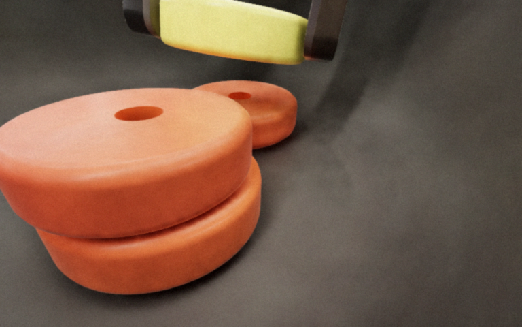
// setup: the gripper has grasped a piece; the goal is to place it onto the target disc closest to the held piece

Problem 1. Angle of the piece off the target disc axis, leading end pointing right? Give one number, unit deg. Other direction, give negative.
-7
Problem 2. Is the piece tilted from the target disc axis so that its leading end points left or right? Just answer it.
Left
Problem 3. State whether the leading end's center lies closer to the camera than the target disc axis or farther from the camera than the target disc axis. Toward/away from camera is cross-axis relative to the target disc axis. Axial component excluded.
Closer
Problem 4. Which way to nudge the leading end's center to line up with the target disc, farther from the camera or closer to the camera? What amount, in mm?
Farther, 6.6 mm
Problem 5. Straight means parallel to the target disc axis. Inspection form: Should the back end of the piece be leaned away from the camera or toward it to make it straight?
The back end should be leaned 7° toward the camera.
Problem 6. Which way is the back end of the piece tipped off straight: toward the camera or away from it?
The back end is tipped away from the camera.
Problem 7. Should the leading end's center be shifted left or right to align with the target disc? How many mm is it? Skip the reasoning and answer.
Right, 1.3 mm
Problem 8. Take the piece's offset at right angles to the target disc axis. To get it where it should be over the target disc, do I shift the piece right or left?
right
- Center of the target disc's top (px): (240, 94)
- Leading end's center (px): (235, 53)
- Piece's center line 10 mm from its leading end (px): (239, 11)
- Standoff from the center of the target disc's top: 13.2 mm
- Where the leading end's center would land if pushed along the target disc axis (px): (236, 101)
